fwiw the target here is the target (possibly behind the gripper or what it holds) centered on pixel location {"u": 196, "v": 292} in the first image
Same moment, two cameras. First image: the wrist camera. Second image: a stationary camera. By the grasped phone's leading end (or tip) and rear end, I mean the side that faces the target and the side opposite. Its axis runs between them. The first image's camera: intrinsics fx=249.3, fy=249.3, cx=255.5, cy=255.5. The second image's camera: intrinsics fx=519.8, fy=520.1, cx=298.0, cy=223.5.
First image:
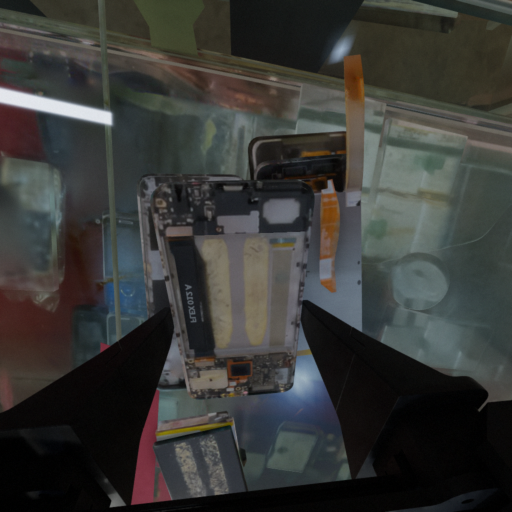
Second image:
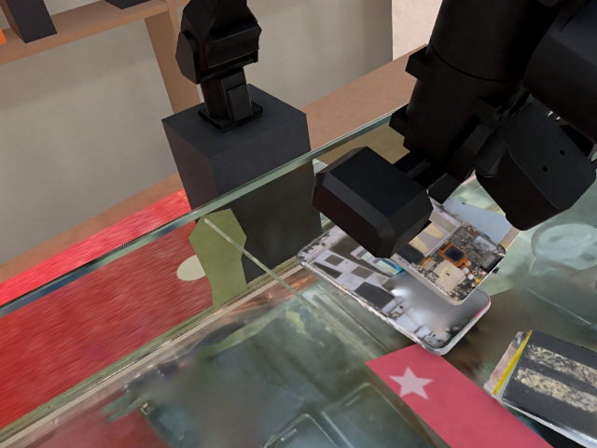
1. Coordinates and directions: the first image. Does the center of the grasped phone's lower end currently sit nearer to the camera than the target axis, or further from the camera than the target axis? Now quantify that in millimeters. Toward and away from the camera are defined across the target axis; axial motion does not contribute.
7.2 mm nearer

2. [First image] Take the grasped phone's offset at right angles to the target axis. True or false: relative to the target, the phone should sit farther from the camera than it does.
True

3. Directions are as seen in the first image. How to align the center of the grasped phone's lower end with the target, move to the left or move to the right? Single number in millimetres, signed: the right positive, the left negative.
-26.4

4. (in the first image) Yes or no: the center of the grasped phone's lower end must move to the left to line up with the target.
yes

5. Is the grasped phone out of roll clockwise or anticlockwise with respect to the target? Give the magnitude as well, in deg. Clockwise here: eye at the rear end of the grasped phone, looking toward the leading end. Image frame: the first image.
2 degrees anticlockwise

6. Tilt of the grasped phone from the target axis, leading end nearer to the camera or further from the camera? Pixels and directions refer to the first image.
nearer

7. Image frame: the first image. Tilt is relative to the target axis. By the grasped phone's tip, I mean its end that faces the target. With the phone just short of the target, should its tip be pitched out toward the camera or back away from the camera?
Back away from the camera

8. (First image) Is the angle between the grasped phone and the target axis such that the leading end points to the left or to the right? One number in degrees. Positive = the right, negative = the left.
-4

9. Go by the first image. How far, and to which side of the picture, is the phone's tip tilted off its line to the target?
4° to the left
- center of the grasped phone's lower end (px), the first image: (238, 308)
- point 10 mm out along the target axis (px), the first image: (194, 298)
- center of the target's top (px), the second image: (386, 274)
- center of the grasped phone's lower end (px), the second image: (406, 226)
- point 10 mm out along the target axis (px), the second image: (385, 265)
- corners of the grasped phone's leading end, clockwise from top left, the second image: (311, 197), (366, 159), (506, 255), (456, 310)
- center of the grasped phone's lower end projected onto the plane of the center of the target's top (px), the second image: (406, 255)
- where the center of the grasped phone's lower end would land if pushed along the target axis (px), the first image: (237, 289)
